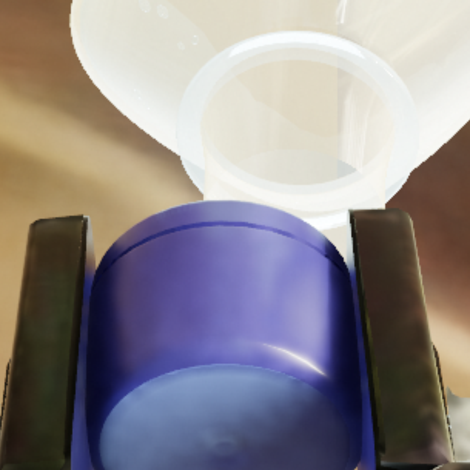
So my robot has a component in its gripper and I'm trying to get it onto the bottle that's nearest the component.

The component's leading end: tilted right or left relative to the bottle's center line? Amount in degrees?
left, 4.6 degrees
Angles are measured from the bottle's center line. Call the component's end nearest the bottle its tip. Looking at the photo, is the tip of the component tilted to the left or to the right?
To the left.
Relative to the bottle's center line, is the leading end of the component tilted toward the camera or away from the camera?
toward
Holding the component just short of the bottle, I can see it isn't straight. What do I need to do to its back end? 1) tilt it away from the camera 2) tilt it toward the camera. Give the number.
2
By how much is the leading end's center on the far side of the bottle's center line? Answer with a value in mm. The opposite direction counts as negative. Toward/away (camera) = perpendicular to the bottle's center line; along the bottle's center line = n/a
-7.6
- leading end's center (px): (222, 292)
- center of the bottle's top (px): (293, 222)
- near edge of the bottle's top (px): (299, 148)
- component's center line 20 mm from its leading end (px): (224, 435)
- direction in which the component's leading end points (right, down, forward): [0.01, -0.60, 0.80]
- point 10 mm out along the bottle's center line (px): (291, 274)
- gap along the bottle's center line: 22.6 mm
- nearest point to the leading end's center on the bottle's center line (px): (288, 348)
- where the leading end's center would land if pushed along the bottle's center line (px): (233, 169)
